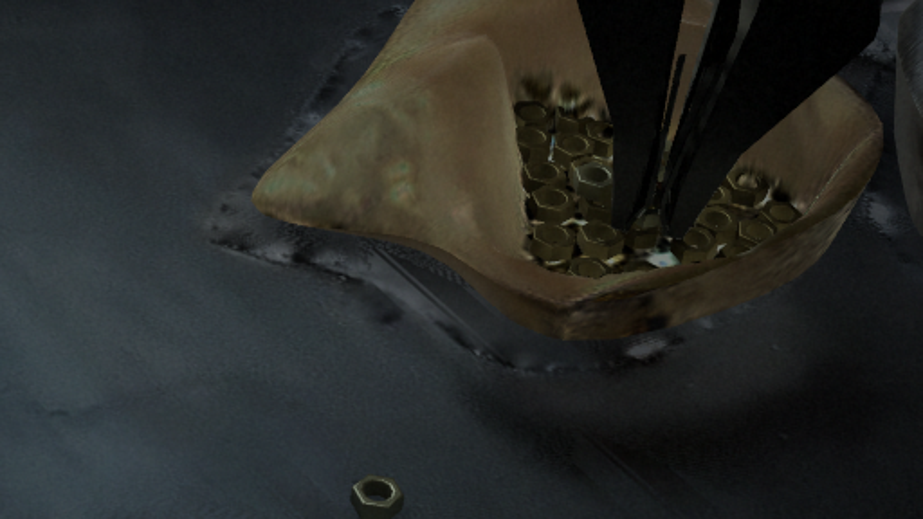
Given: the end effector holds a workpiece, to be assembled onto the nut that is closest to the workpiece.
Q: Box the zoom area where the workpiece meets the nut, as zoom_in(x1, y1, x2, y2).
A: zoom_in(530, 100, 720, 290)
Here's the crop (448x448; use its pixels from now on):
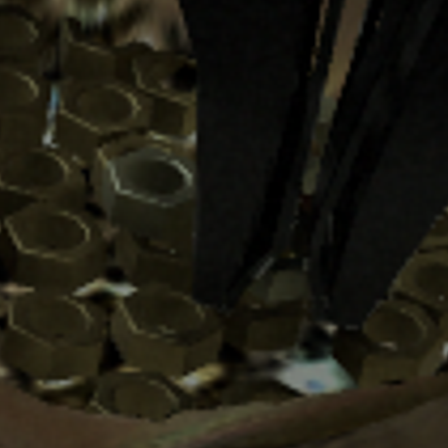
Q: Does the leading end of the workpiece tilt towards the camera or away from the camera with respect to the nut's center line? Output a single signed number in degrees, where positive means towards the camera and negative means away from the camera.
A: -7.3
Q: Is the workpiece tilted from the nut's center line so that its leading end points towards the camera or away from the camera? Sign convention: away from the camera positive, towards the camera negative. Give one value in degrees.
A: 7.3
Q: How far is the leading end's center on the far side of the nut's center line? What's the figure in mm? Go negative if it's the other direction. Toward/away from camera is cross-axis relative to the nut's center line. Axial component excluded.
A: -4.3
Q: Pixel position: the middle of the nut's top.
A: (259, 287)
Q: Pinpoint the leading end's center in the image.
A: (272, 267)
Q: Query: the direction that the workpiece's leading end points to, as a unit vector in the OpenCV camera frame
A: [-0.17, 0.69, 0.71]
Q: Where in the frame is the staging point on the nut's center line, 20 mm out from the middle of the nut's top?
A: (301, 94)
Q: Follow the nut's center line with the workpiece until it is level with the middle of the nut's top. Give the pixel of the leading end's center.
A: (261, 319)
